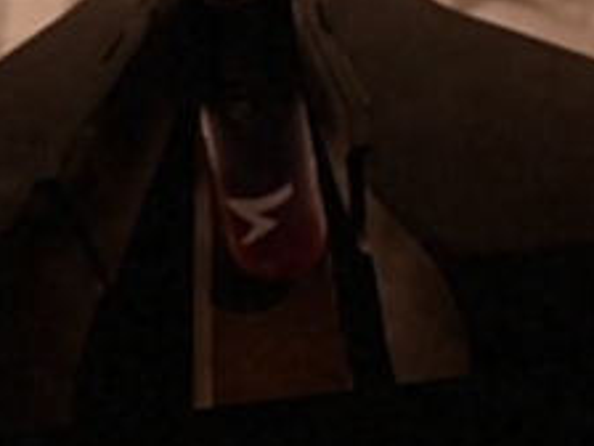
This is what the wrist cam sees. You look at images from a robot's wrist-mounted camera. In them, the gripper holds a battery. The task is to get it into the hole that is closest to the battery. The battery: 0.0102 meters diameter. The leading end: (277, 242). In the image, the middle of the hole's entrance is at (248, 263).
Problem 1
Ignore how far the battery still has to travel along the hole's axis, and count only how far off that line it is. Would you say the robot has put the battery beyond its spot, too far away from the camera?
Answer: No
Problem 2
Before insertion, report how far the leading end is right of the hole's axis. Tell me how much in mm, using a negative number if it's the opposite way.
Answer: 3.7
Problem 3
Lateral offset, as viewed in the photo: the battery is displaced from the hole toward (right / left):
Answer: Right
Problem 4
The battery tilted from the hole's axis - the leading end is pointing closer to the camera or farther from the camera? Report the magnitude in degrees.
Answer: 1 deg farther
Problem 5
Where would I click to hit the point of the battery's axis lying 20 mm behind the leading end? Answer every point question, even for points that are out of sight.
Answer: (259, 133)
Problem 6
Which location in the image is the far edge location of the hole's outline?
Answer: (238, 218)
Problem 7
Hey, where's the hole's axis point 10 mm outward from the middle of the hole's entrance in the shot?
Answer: (236, 214)
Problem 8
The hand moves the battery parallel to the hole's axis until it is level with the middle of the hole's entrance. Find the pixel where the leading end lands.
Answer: (283, 271)
